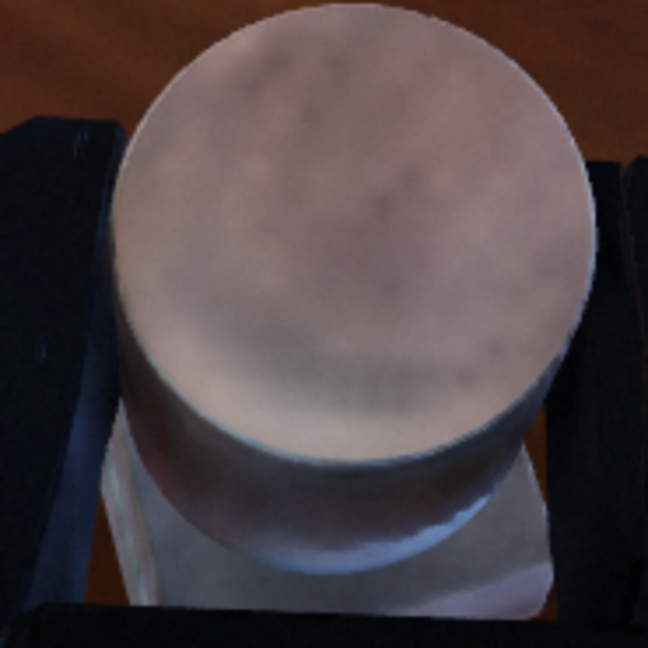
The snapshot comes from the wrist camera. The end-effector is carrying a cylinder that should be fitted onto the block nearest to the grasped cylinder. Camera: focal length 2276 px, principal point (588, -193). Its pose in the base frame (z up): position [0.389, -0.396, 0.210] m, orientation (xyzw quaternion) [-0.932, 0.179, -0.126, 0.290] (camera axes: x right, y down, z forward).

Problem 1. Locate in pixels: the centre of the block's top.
(324, 443)
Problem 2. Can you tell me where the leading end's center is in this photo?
(331, 363)
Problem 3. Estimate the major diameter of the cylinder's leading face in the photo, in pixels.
416 px
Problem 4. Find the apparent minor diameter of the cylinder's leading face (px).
405 px
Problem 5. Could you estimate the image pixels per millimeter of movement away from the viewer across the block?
12.1
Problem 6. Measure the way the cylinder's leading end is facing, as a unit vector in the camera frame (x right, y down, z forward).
[-0.15, 0.50, 0.85]
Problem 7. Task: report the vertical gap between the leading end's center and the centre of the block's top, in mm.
21.6 mm
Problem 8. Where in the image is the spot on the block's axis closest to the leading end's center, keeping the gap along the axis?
(336, 336)
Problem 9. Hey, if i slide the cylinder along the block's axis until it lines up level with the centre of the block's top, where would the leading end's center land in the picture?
(320, 468)
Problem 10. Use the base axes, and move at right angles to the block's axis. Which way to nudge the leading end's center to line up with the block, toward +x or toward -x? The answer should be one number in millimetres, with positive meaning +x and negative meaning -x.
1.0
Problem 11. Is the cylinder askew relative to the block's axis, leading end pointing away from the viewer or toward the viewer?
Away
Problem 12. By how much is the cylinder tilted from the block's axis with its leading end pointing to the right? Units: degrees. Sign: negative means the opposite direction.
-1
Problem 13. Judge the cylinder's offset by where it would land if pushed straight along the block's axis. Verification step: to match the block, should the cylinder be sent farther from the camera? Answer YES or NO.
YES
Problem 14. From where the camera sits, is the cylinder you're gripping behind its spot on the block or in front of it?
In front
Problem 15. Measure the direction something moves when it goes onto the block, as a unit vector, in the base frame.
[0.00, 0.00, -1.00]
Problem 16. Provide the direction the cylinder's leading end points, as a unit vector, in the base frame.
[0.02, 0.09, -1.00]
